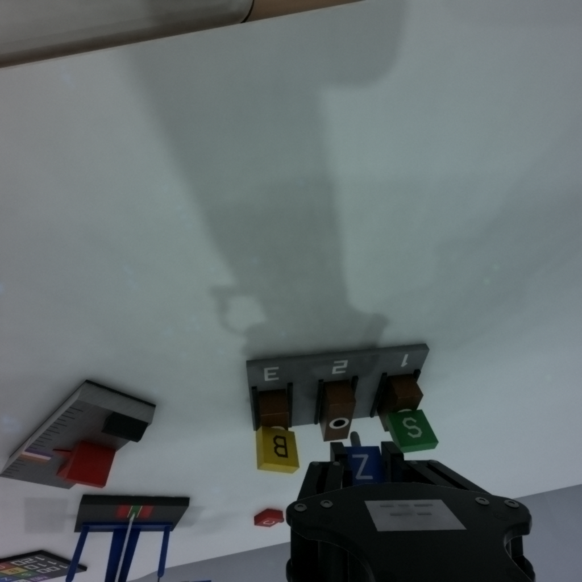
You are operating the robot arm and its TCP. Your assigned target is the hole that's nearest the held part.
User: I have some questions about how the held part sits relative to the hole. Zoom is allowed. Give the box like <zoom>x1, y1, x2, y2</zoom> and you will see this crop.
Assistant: <zoom>280, 390, 400, 510</zoom>
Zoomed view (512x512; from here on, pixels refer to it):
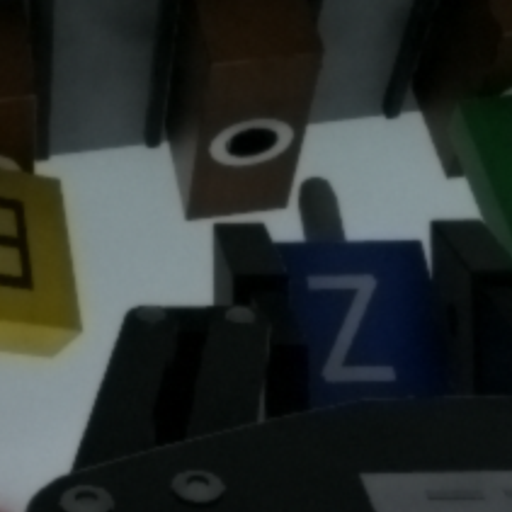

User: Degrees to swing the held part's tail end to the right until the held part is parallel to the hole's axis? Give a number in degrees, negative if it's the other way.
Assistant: +6

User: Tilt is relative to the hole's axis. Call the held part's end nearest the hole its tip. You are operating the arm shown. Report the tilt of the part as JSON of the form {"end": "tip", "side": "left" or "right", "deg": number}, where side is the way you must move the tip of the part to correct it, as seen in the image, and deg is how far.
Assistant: {"end": "tip", "side": "left", "deg": 6}

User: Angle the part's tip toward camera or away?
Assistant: toward

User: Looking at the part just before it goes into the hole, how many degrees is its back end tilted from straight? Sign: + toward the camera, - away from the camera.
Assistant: +3°

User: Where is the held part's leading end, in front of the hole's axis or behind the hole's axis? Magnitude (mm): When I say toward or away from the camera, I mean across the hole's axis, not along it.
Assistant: 7.4 mm in front

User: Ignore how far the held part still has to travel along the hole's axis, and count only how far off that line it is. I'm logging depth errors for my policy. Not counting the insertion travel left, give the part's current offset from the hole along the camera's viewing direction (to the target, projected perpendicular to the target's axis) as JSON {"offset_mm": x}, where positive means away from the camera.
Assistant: {"offset_mm": -7.4}

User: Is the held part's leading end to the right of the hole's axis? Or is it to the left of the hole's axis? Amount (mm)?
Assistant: 7.7 mm right

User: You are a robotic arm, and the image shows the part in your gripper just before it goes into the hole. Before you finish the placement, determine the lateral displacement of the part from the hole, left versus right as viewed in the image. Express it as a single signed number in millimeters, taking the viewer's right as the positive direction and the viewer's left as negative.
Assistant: +7.7 mm
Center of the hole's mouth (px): [251, 142]
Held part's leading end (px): [314, 183]
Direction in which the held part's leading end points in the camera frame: [-0.02, -0.59, 0.81]
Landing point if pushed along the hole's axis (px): [291, 107]
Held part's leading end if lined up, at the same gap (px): [272, 217]
